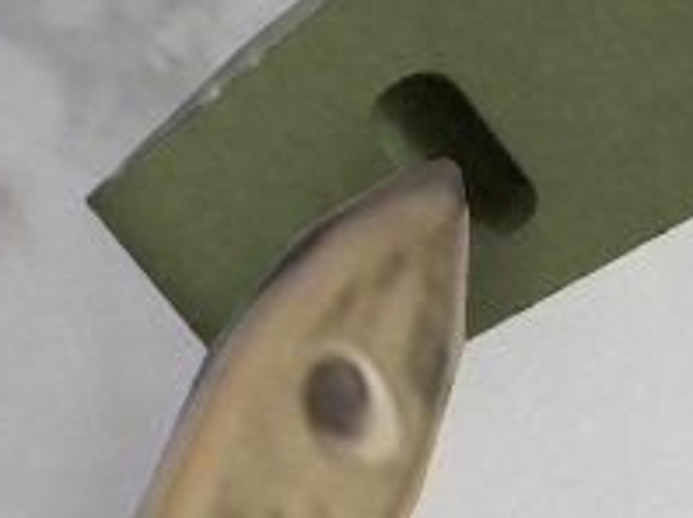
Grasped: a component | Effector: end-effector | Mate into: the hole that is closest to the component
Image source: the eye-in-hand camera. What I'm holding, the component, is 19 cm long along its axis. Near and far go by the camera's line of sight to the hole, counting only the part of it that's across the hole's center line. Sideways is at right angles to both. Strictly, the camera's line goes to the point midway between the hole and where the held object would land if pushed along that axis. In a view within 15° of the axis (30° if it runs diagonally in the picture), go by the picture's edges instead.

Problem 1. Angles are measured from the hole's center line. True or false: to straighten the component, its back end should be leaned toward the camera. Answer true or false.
true
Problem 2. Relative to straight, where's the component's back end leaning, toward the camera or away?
It's leaning away from the camera.
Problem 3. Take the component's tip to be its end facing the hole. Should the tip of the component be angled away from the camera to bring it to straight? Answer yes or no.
yes
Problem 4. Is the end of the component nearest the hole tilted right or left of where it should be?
left
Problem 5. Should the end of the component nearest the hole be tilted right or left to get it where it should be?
right
